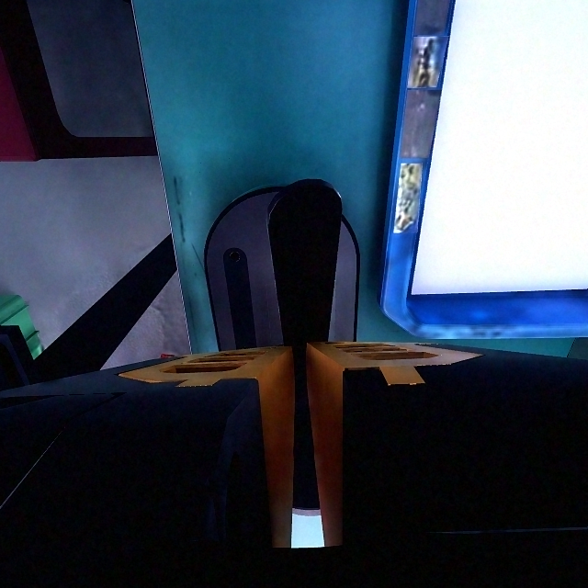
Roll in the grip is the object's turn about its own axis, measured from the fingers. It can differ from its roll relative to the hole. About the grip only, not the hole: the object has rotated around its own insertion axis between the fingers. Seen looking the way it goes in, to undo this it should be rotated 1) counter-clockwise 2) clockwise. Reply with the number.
2
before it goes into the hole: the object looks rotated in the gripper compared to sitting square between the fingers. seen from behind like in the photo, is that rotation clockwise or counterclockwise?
counterclockwise
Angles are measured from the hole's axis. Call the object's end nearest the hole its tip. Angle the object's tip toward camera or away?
toward
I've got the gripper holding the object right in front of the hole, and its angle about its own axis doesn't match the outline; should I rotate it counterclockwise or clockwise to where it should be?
Rotate it 14° clockwise.
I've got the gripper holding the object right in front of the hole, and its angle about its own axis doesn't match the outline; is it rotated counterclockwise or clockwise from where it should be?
It's rotated 14° counterclockwise from where it should be.
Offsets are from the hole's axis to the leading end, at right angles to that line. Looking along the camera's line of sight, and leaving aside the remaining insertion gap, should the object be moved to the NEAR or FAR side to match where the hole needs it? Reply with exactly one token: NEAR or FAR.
NEAR
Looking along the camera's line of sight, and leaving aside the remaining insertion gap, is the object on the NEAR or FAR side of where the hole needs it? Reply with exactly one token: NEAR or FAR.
FAR
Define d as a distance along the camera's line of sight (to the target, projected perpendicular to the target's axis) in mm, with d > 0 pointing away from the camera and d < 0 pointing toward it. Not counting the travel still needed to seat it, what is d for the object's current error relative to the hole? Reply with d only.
4.9
